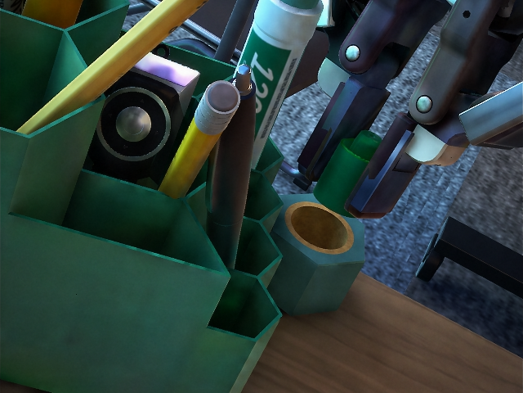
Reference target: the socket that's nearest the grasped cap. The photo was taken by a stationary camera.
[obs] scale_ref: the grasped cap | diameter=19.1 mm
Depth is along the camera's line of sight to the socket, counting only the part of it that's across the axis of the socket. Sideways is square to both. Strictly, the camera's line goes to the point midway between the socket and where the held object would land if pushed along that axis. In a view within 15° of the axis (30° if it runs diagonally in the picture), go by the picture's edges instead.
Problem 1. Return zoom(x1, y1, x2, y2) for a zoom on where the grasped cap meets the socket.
zoom(210, 80, 390, 260)
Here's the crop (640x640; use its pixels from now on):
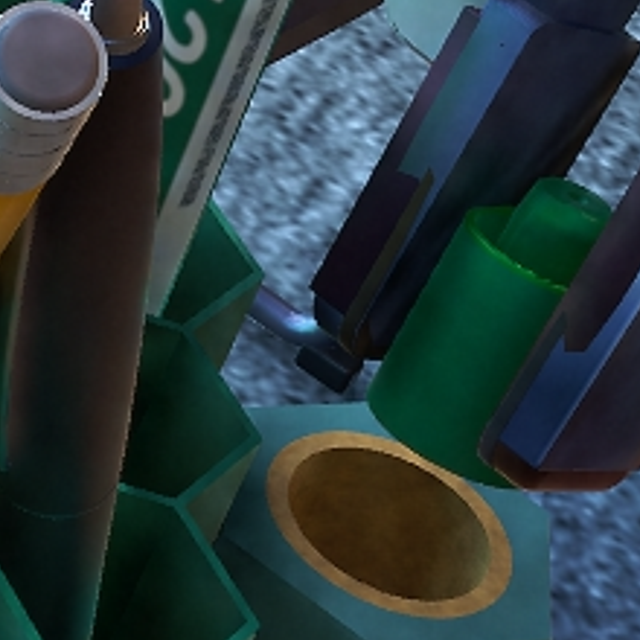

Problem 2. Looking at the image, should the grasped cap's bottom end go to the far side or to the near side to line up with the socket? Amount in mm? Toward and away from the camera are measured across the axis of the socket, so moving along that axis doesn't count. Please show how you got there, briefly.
Leading end at (455, 434), socket at (389, 522)
Gap along the axis ≈ 11.4 mm
Pushed straight in, it lands at (410, 519)
Its miss has a component of 12.3 px to the far side
Scale that way ≈ 6.09 px/mm
Offset = 12.3 / 6.09 = 2.0 mm
So: Near side, 2.0 mm

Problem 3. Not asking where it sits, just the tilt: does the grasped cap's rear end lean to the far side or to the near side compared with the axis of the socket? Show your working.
Leading end at (455, 434)
20 mm back along its center line: (546, 258)
If it were straight, that would be at (538, 278)
The difference has a component of 26.1 px to the far side
At about 5.71 px/mm, that's 26.1 / 5.71 = 4.6 mm
Its rear end leans asin(4.6 / 20) = 13° that way, so its leading end points to the near side
So: Far side
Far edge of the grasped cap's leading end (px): (472, 402)
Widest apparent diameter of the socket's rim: 219 px
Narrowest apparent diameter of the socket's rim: 129 px
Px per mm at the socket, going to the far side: 6.1
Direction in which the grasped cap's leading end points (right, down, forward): [-0.40, 0.83, 0.39]
